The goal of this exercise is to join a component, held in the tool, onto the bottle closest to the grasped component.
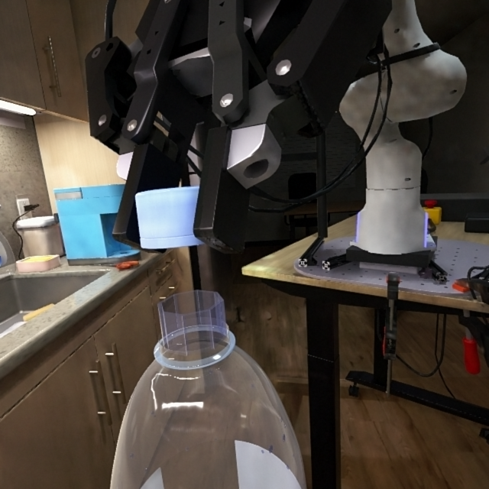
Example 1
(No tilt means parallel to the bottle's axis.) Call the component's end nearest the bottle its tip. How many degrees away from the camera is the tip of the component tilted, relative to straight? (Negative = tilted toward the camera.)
-4.9°

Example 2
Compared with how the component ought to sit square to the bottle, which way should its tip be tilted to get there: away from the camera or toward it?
Away from the camera

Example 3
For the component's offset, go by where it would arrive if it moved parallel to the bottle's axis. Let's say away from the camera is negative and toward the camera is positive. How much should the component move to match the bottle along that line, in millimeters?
+2 mm
